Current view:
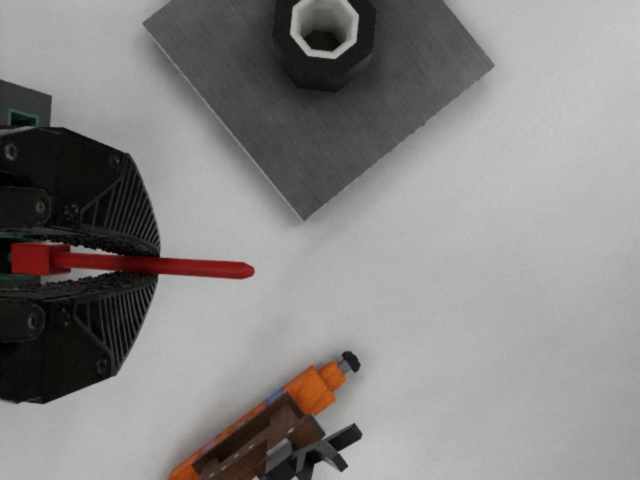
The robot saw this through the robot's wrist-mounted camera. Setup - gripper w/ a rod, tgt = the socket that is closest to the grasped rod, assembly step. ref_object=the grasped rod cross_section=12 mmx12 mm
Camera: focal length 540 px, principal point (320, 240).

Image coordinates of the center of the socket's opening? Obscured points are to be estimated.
(15, 257)

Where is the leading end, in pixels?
(11, 256)

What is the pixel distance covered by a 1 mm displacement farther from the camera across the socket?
2.3

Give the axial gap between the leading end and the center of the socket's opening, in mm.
5 mm

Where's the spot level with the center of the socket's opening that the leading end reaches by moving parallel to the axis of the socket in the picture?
(4, 256)

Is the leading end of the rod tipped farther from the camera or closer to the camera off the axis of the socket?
Closer

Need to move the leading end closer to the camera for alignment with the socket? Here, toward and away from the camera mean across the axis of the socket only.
No

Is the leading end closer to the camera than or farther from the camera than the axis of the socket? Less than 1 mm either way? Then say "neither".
Closer

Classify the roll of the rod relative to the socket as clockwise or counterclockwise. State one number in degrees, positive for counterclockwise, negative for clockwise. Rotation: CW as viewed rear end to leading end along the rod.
5
